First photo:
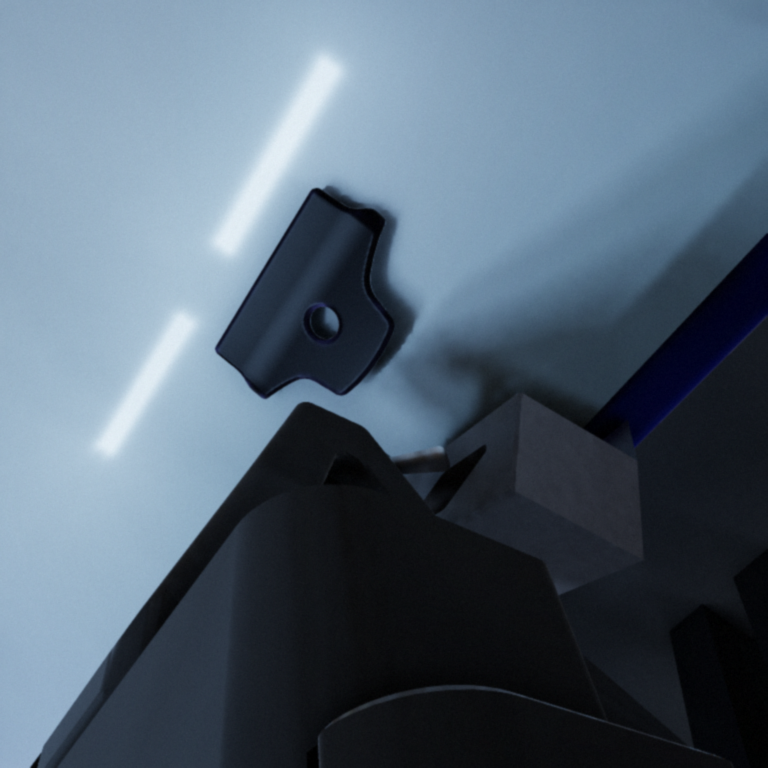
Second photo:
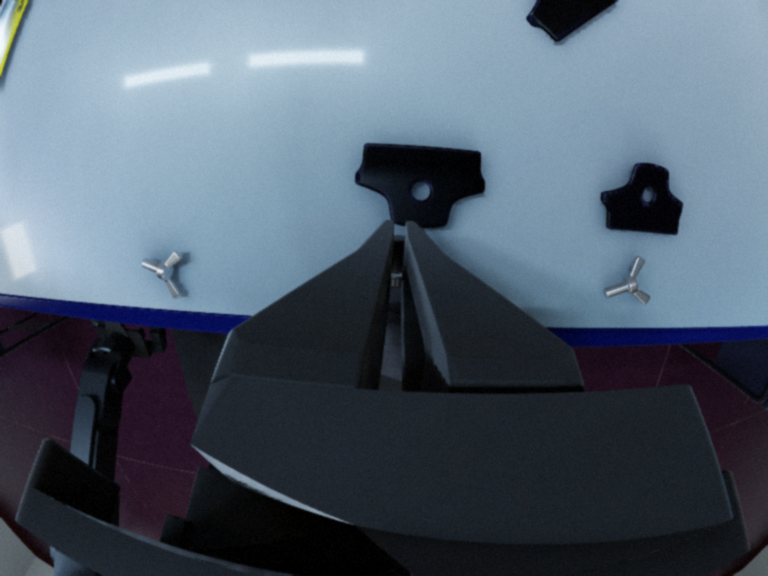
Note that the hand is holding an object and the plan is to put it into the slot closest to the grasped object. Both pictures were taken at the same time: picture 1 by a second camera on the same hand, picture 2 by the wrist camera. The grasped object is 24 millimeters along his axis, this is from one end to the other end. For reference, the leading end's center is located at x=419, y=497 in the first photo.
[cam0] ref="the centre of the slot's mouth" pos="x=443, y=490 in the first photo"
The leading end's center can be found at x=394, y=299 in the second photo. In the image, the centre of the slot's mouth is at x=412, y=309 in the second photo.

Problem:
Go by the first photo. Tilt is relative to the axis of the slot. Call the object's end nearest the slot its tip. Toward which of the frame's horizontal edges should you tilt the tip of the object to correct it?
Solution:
Toward the top edge
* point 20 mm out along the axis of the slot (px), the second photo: x=417, y=259
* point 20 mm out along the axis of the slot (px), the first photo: x=350, y=442
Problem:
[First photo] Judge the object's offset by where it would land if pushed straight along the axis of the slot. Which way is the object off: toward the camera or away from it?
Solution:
Away from the camera, 7 mm.
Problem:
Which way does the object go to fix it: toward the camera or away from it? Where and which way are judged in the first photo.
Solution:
Toward the camera, 7 mm.
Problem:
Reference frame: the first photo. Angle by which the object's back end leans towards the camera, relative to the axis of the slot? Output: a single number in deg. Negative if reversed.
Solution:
-2
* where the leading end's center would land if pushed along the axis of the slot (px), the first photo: x=422, y=498
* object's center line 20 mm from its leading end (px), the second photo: x=397, y=248
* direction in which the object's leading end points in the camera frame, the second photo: [-0.04, 0.82, 0.57]
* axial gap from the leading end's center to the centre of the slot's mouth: 0.1 cm
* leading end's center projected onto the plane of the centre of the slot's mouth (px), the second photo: x=394, y=301
